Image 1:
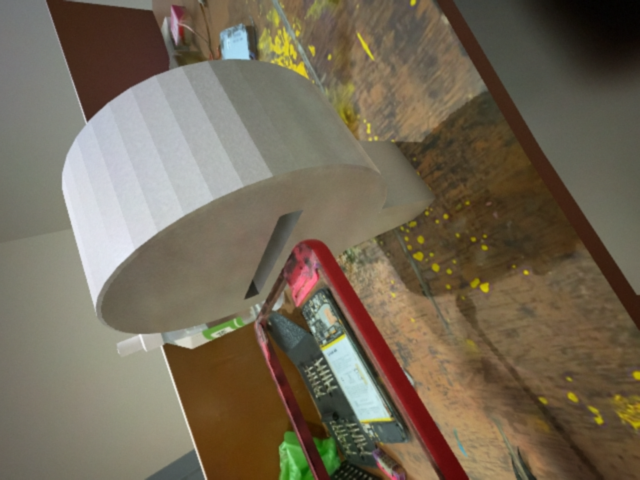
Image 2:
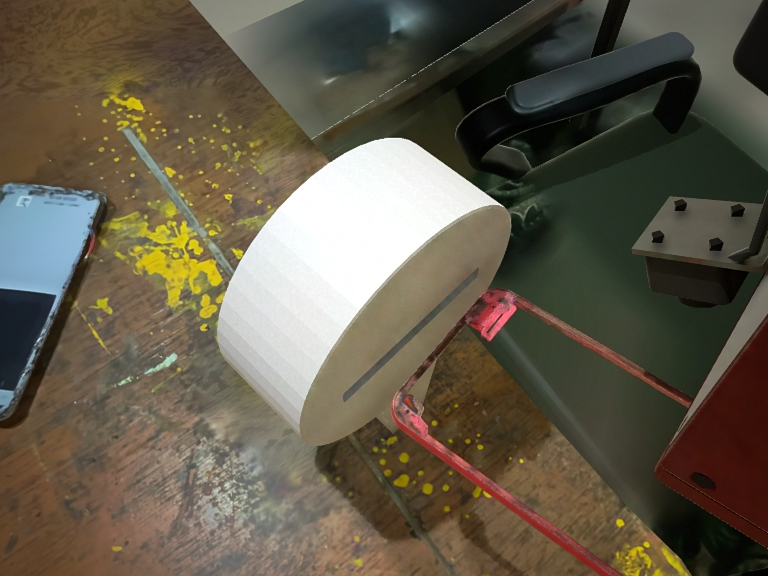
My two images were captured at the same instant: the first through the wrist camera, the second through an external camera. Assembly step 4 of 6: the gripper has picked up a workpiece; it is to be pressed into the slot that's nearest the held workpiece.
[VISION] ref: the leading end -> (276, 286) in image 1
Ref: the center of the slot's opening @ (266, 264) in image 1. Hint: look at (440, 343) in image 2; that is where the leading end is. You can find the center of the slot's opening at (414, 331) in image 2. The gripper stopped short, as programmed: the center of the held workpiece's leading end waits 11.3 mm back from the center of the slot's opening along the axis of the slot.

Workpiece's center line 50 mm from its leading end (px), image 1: (337, 411)
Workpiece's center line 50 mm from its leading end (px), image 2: (552, 416)
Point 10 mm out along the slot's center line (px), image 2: (432, 347)
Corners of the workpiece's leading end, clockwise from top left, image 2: (487, 285), (485, 293), (387, 407), (387, 400)
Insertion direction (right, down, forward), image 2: [-0.71, -0.60, 0.36]
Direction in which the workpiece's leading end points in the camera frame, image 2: [-0.78, -0.50, 0.37]
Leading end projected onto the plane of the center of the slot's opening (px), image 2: (419, 325)
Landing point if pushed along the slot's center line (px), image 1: (265, 263)
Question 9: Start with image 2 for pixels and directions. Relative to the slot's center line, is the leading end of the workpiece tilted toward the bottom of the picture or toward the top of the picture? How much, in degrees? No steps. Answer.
Down, 7°
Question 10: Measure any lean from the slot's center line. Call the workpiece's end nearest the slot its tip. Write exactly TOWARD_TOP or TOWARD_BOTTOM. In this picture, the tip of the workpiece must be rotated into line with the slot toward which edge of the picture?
TOWARD_TOP
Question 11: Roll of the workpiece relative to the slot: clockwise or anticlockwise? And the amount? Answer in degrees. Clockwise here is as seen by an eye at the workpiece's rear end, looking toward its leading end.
Clockwise, 5°
